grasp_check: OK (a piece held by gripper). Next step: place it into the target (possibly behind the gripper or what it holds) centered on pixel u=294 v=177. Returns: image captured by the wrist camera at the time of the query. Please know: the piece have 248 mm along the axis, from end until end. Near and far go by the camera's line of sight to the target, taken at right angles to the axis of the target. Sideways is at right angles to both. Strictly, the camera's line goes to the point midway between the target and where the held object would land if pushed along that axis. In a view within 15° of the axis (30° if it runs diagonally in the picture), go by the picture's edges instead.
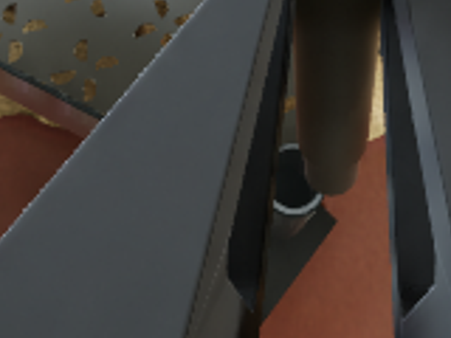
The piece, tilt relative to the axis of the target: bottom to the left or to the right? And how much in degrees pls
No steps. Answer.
right, 12°
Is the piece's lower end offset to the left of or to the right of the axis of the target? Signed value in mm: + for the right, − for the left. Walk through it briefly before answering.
Bottom at (331, 168), target at (294, 177)
Gap along the axis ≈ 13.8 mm
Pushed straight in, it lands at (323, 183)
Its miss has a component of 28.2 px to the right
Scale that way ≈ 3.87 px/mm
Offset = 28.2 / 3.87 = 7.3 mm
Final answer: 7.3
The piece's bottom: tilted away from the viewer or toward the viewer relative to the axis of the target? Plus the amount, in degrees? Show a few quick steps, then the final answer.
Bottom at (331, 168)
50 mm back along its center line: (335, 53)
If it were straight, that would be at (373, 94)
The difference has a component of 18.9 px away from the viewer
At about 4.87 px/mm, that's 18.9 / 4.87 = 3.9 mm
Its back end leans asin(3.9 / 50) = 4° that way, so its bottom points toward the viewer
Final answer: toward, 4°
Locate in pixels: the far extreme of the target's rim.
(307, 153)
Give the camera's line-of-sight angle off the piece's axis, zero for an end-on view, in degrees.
24°
